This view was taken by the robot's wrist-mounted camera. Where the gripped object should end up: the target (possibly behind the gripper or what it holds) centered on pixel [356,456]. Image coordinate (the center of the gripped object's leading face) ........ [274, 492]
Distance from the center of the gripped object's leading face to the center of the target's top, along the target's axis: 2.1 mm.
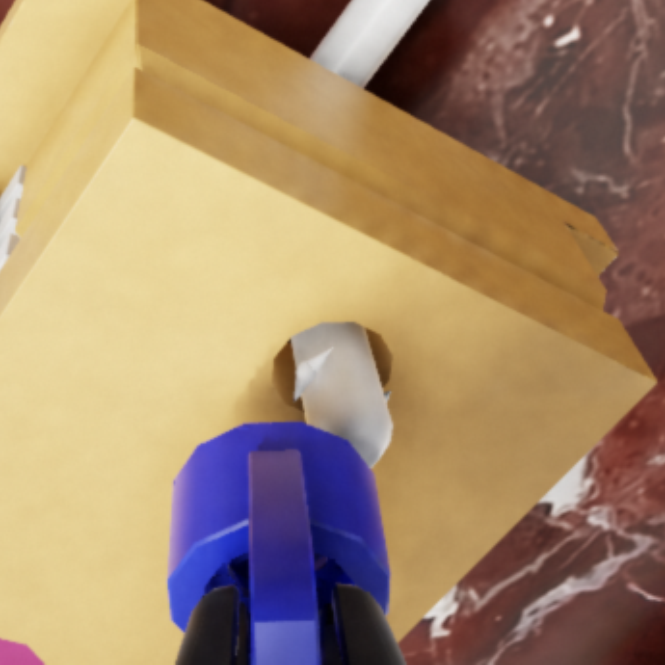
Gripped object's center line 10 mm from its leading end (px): [278, 577]
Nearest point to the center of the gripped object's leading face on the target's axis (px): [360, 472]

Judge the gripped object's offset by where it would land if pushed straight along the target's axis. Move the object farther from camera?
No

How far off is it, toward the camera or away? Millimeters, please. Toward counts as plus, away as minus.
-0.6 mm

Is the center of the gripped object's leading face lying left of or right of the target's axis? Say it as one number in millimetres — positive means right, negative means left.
-9.4

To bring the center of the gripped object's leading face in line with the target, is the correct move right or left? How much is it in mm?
9.4 mm right

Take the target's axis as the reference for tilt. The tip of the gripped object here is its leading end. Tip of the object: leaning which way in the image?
Right
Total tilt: 4°
